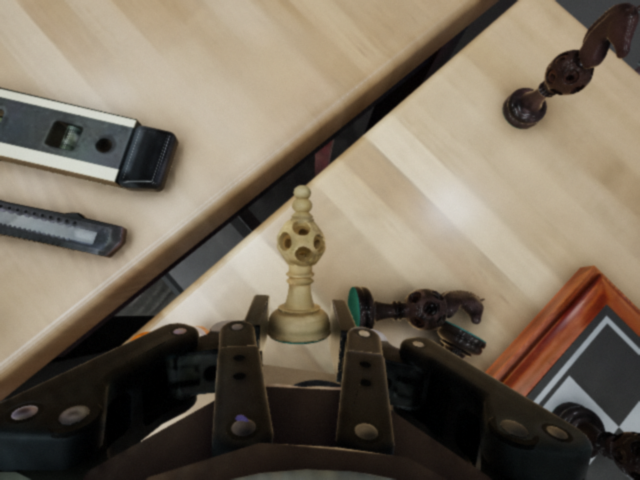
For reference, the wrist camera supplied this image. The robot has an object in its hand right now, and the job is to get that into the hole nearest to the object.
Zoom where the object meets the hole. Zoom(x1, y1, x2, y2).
zoom(90, 140, 430, 480)
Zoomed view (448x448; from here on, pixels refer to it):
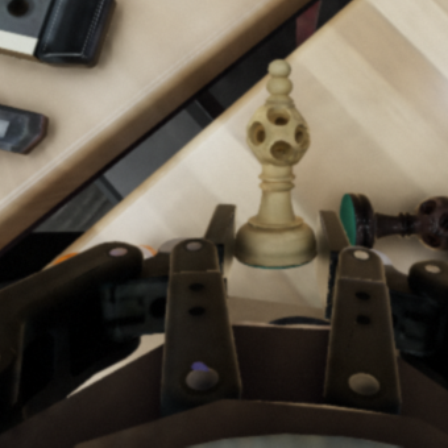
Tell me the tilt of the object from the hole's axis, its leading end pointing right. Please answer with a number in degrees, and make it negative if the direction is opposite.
0
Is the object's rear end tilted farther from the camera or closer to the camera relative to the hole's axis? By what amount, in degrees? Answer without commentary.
0°
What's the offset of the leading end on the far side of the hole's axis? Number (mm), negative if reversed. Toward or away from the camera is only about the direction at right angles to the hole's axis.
+1.9
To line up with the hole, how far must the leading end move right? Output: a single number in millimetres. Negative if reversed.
+9.3
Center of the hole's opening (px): [300, 337]
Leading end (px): [275, 255]
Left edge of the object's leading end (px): [232, 254]
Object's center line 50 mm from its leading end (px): [276, 111]
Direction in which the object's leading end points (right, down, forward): [-0.02, 1.00, 0.09]
